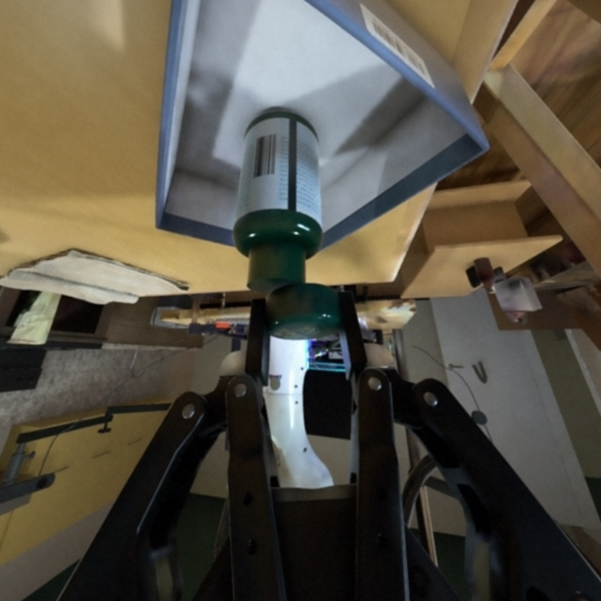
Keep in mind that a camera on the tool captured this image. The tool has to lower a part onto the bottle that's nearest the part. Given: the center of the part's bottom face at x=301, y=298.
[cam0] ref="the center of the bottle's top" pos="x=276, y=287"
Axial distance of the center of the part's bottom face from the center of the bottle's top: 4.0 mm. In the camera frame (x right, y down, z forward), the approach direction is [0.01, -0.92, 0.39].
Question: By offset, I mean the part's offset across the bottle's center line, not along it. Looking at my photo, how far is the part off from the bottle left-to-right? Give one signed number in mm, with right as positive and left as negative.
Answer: +13.7 mm
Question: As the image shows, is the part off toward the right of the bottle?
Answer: Yes
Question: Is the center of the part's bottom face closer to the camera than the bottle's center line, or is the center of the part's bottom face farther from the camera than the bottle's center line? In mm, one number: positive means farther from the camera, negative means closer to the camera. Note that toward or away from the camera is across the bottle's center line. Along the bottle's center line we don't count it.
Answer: 8.1
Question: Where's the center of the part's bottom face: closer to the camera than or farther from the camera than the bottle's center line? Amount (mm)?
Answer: farther, 8.1 mm
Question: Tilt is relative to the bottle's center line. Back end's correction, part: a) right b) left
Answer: b
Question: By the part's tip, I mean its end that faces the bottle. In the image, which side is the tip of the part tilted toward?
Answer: Left
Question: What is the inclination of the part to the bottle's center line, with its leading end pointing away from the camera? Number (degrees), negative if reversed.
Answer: 10
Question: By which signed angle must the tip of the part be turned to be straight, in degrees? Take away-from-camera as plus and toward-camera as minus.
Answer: -10°
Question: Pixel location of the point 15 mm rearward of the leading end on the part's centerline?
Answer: x=303, y=325
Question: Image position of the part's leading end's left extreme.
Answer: x=265, y=299
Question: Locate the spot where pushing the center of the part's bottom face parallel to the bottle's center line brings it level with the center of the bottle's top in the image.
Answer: x=301, y=291
